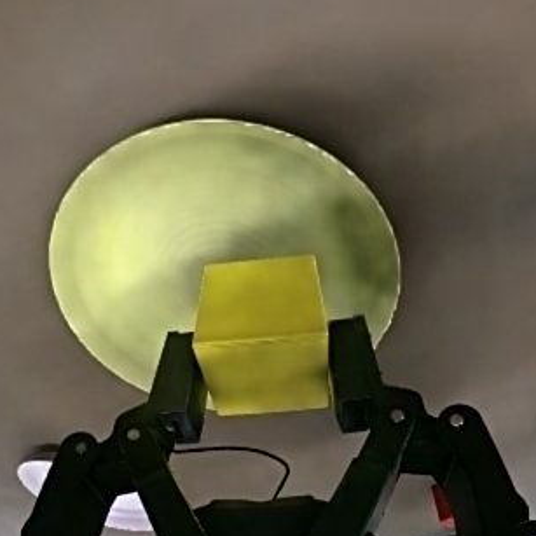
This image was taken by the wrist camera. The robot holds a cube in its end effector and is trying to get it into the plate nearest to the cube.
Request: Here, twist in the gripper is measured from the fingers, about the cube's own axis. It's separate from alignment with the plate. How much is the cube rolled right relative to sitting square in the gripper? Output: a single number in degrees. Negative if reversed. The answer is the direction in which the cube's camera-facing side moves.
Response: 1

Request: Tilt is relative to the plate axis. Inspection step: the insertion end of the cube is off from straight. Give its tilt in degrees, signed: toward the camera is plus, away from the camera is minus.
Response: 3°

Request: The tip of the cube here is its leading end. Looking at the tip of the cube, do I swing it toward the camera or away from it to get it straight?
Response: Away

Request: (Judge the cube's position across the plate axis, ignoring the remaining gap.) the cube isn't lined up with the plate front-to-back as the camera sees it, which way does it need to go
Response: back, away from the camera

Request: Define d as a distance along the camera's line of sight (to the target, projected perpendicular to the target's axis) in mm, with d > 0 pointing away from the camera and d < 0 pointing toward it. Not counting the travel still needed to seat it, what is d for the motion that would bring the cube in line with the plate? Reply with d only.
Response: 11

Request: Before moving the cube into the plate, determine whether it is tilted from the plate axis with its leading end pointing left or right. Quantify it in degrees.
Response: Left, 1 degree

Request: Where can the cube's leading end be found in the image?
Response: (264, 299)

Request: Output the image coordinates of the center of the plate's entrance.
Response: (218, 303)

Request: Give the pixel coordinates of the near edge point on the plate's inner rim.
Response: (229, 124)

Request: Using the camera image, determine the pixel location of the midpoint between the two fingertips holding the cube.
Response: (266, 334)

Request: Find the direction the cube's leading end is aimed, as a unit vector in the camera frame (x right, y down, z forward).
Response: [-0.02, -0.58, 0.82]

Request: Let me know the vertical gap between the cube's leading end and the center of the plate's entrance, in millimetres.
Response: 7 mm

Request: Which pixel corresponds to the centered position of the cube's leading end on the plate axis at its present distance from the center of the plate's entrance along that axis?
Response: (217, 312)

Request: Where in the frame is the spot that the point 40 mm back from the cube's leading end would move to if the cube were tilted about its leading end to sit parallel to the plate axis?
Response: (264, 360)
